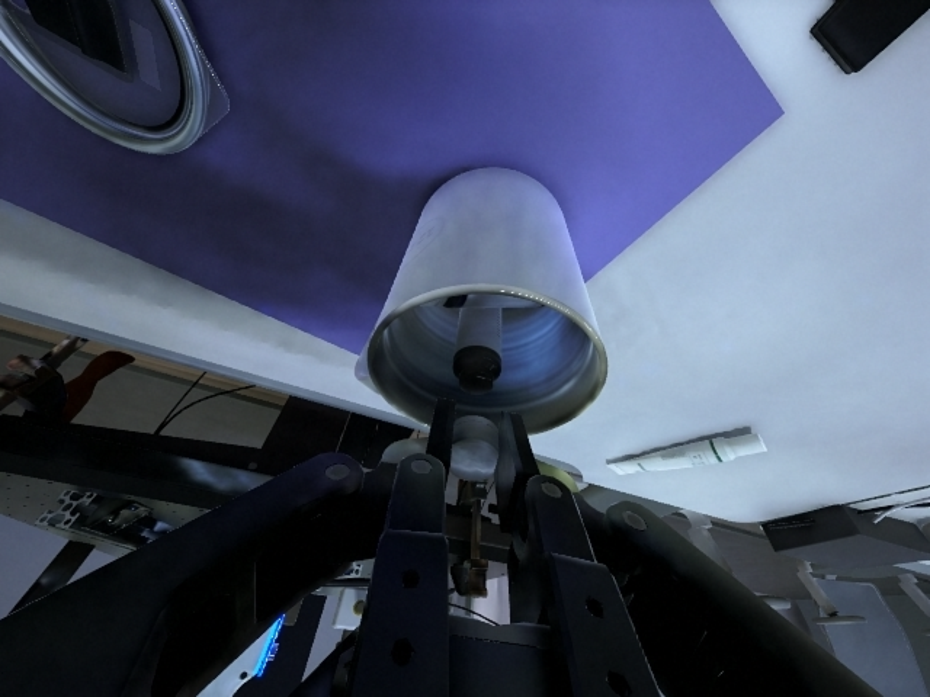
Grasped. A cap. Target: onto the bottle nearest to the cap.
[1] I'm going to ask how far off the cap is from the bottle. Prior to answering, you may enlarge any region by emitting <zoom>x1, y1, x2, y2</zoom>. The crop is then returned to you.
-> <zoom>400, 350, 550, 500</zoom>
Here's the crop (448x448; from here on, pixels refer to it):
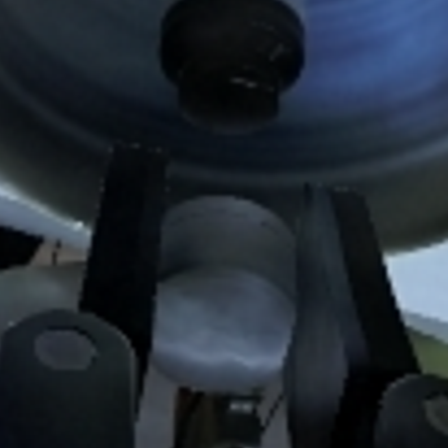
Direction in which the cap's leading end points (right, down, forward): [0.04, -0.43, 0.90]
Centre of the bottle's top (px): [227, 104]
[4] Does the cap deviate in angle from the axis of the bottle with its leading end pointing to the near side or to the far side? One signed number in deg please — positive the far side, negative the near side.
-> +21.0
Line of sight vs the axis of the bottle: 53.3°
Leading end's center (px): [219, 258]
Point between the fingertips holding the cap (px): [225, 235]
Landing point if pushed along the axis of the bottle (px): [230, 98]
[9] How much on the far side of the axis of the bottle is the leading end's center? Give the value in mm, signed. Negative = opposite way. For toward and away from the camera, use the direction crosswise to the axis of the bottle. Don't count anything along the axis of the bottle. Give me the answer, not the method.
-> -1.7
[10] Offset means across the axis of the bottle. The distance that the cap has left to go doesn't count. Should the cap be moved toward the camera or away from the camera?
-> away from the camera
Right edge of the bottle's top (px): [279, 108]
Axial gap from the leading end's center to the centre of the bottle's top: 27.0 mm
